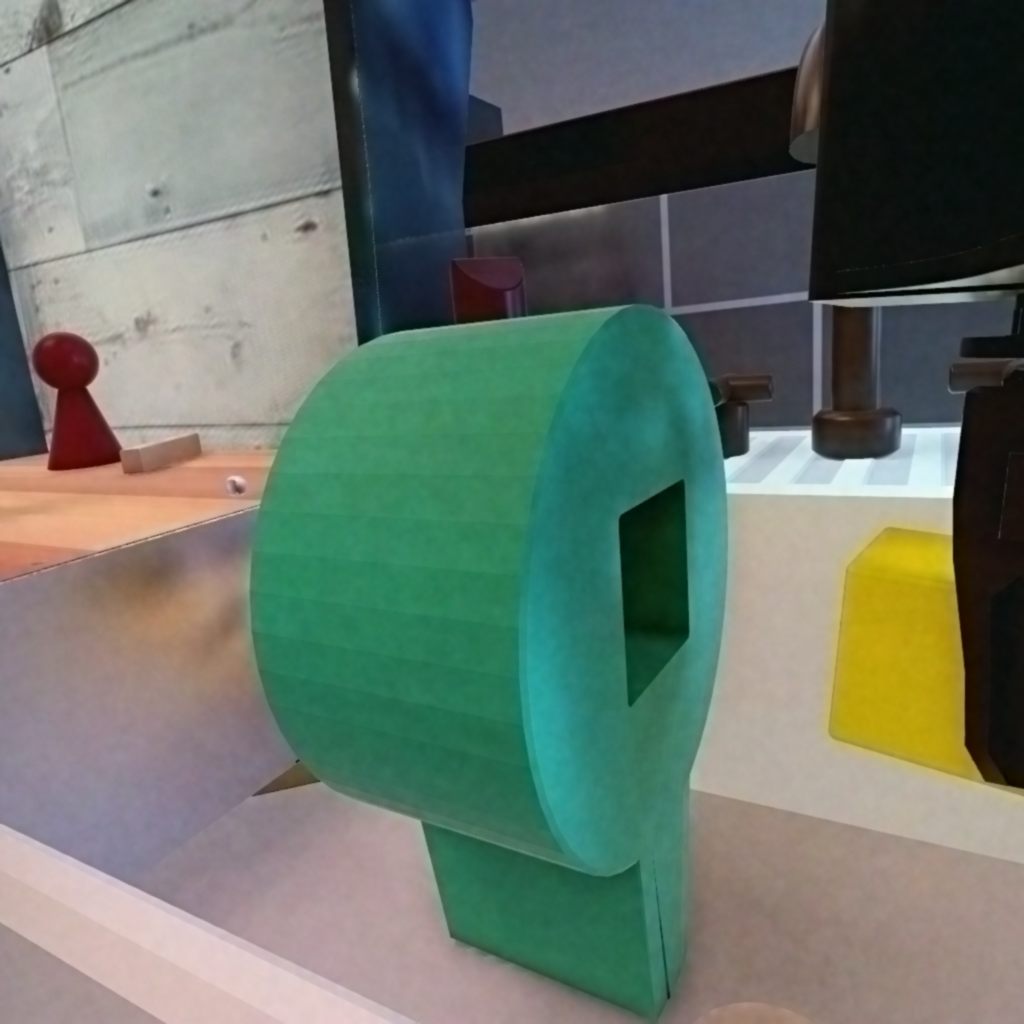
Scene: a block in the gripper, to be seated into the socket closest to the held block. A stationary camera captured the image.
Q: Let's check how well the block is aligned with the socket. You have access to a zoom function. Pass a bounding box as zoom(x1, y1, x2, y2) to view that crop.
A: zoom(524, 440, 1024, 940)
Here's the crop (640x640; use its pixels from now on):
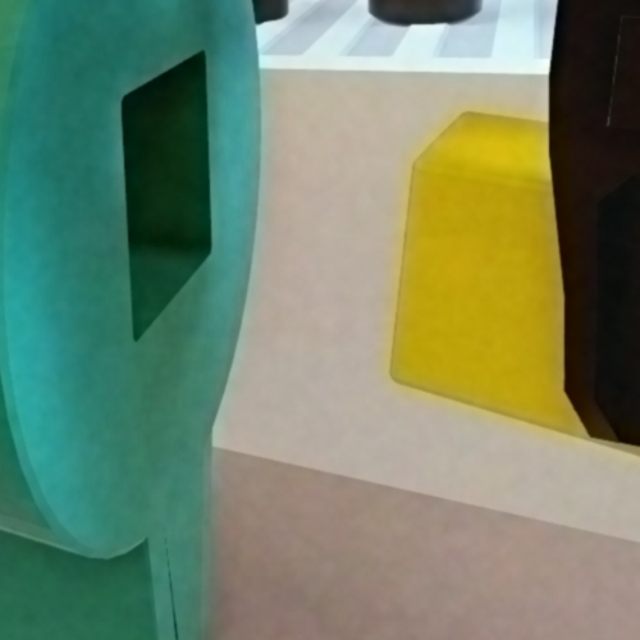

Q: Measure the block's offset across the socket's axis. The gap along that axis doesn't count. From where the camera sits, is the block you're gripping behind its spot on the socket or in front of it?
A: Behind

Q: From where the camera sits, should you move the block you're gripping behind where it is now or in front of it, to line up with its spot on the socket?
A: In front

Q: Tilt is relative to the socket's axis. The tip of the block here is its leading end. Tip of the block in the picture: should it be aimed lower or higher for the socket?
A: lower

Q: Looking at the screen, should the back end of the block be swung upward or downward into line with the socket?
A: upward

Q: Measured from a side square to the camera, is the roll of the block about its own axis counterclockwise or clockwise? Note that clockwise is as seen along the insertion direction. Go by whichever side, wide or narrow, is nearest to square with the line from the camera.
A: Counterclockwise

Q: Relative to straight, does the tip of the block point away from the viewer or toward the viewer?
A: away

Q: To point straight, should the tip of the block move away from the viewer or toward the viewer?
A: toward

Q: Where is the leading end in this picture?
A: (426, 236)

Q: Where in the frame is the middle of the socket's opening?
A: (172, 185)

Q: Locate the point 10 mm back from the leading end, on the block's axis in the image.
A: (514, 255)

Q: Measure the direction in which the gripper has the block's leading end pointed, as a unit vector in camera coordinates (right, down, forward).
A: [-0.80, -0.14, 0.58]

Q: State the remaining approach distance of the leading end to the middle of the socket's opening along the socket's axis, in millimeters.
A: 34 mm

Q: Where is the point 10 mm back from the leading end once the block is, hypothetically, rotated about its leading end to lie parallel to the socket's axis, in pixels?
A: (515, 246)

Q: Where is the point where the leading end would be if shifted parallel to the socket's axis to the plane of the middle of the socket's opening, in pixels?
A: (173, 210)
